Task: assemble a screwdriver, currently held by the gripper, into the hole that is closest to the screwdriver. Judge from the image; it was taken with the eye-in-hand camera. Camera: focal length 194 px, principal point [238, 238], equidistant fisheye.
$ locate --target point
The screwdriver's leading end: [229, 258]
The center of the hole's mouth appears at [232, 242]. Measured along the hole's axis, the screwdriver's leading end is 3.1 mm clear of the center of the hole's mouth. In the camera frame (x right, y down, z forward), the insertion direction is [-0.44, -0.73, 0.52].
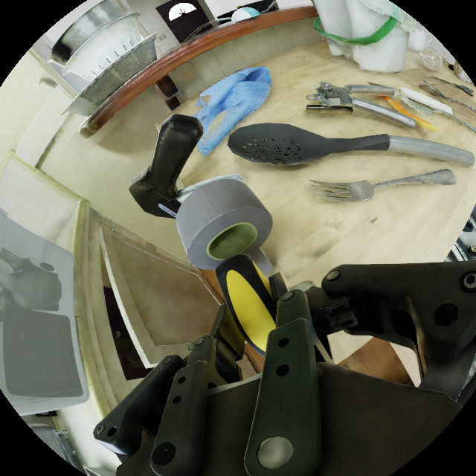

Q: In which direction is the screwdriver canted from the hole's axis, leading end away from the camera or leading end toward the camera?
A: Toward
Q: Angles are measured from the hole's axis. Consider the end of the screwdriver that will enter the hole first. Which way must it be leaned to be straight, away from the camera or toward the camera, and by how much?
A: Away from the camera, 16°
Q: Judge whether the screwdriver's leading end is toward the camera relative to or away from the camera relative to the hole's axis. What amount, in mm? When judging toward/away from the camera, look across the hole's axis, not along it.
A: Away, 9.3 mm
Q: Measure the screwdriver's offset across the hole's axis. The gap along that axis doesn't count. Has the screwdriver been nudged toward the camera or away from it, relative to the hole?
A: Away from it
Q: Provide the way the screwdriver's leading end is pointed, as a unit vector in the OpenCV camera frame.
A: [-0.46, -0.84, 0.28]
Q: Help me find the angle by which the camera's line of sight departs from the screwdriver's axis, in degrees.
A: 78°
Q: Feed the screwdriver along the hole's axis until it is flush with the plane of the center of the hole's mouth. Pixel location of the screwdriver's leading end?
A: [227, 254]
